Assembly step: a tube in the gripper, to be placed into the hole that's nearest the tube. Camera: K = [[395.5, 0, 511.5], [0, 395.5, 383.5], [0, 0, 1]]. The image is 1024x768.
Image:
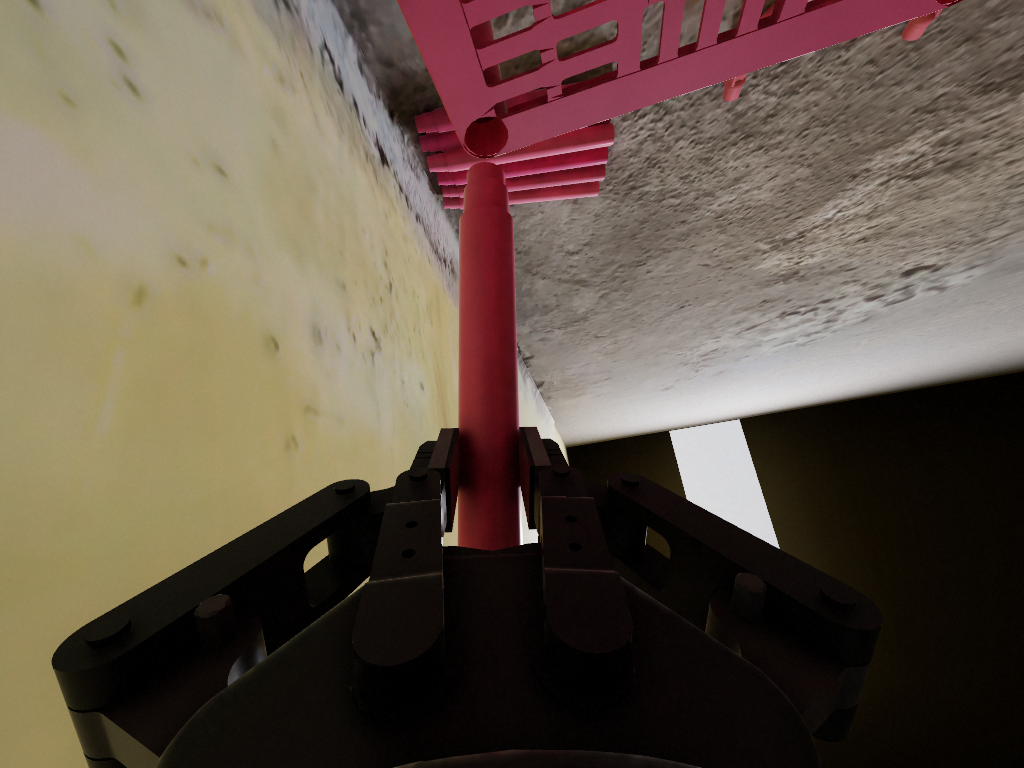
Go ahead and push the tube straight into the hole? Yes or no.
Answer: No. Swing the tube's back end 7 degrees to the right and 4 degrees toward the viewer, pivoting on its leading end. Move the tube 3 mm to the right. Then push it straight in.
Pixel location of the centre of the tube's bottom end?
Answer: (485, 176)
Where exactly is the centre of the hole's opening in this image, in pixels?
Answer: (486, 137)
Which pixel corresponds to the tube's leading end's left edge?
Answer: (466, 177)
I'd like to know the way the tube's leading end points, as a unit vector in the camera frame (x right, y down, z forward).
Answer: [-0.02, -0.98, 0.22]
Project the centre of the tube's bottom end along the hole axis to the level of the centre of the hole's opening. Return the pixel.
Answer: (479, 138)
